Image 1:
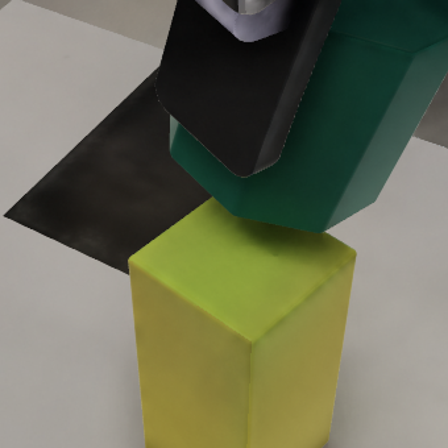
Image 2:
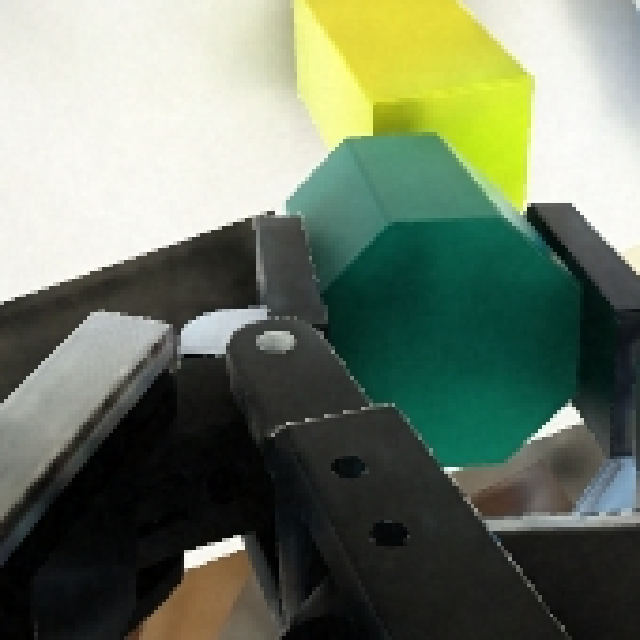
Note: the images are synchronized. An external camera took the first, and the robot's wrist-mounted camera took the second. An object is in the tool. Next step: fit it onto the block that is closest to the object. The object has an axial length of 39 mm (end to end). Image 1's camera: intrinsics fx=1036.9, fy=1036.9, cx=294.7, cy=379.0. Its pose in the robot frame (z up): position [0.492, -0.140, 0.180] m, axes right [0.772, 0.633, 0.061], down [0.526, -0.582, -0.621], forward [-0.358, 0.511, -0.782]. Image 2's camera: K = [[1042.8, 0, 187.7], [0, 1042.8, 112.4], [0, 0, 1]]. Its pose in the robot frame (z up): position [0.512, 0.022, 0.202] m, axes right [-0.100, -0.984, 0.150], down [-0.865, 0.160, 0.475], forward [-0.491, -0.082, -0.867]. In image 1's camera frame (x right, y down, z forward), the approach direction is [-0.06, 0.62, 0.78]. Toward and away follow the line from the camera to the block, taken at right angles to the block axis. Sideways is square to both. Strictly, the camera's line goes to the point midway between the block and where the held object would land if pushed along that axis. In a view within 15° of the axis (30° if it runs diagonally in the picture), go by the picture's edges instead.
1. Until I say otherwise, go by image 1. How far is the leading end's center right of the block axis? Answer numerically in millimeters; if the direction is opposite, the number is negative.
4.3
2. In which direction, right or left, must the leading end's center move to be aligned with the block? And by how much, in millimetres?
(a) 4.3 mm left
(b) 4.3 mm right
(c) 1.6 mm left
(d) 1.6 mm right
a
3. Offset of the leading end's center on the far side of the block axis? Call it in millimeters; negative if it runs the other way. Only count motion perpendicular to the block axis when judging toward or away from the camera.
15.4
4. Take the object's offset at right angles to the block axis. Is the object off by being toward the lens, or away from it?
Away from the lens, 15.4 mm.
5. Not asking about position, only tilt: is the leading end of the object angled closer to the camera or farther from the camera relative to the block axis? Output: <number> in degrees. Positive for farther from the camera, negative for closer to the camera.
3
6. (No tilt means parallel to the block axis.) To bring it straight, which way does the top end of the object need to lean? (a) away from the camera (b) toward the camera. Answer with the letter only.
a
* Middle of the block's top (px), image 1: [244, 253]
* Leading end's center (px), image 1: [273, 149]
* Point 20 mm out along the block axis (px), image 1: [246, 165]
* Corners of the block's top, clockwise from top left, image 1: [124, 257], [237, 174], [361, 249], [251, 343]
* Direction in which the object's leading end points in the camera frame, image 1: [-0.32, 0.54, 0.78]
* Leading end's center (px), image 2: [393, 237]
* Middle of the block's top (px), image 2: [452, 160]
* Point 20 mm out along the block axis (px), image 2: [497, 223]
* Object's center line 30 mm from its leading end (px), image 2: [433, 317]
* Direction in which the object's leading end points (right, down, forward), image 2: [-0.01, -0.27, 0.96]
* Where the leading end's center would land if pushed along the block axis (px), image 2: [374, 202]
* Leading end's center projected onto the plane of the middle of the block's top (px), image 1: [270, 196]
